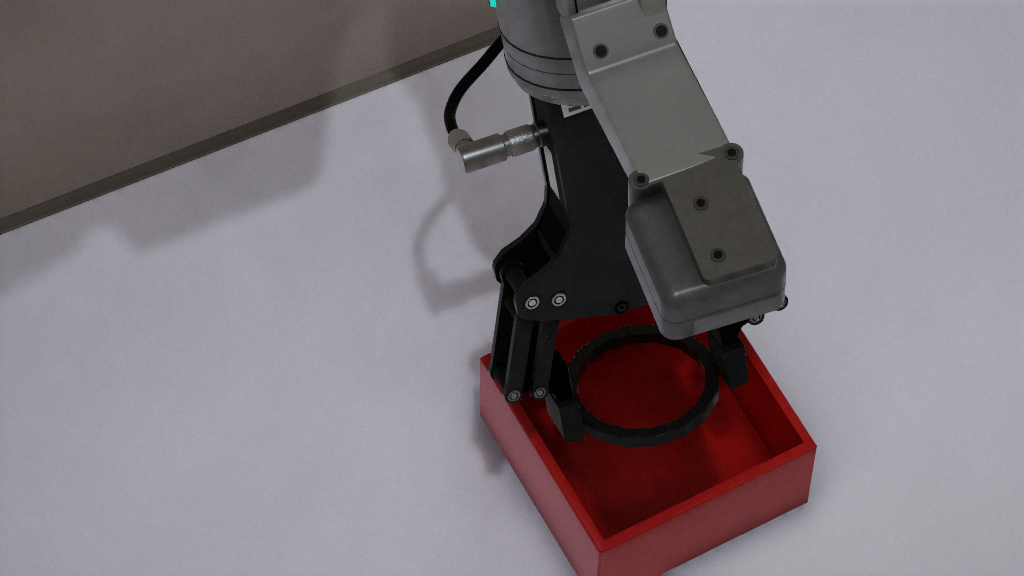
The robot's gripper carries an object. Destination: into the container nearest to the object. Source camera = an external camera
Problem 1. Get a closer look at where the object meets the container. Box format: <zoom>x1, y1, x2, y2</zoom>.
<zoom>380, 46, 910, 576</zoom>
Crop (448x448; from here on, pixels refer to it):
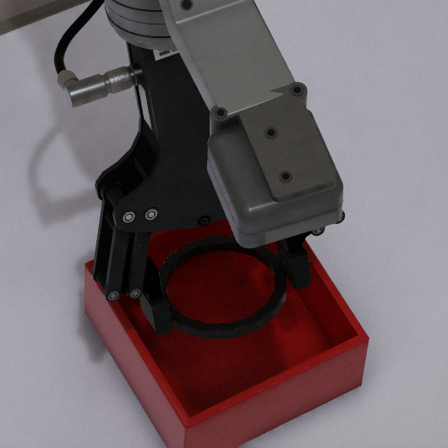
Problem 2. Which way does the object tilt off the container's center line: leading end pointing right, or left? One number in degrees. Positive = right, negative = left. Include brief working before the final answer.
Leading end at (221, 290)
10 mm back along its center line: (219, 275)
If it were straight, that would be at (222, 280)
The difference has a component of 2.9 px left
At about 2.34 px/mm, that's 2.9 / 2.34 = 1.2 mm
Its top leans asin(1.2 / 10) = 7° that way, so its leading end points right
Answer: 7
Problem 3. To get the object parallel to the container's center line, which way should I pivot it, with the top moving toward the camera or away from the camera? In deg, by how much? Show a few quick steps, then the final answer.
If it were straight, the object would be seen about 28° from end-on
It's seen about 43° from end-on
Its top leans 43 - 28 = 15° away from the camera, so its leading end points toward the camera
Answer: Toward, 15 deg
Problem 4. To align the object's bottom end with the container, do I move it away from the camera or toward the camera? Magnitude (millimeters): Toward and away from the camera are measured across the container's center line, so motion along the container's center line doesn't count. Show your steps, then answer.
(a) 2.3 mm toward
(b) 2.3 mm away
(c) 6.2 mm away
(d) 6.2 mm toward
Leading end at (221, 290), container at (226, 300)
Gap along the axis ≈ 19.7 mm
Pushed straight in, it lands at (219, 312)
Its miss has a component of 12.5 px toward the camera
Scale that way ≈ 2.03 px/mm
Offset = 12.5 / 2.03 = 6.2 mm
Answer: c
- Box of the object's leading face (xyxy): [156, 243, 286, 339]
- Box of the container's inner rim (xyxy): [95, 186, 359, 418]
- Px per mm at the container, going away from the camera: 2.0
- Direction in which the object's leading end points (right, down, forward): [0.09, 0.70, 0.71]
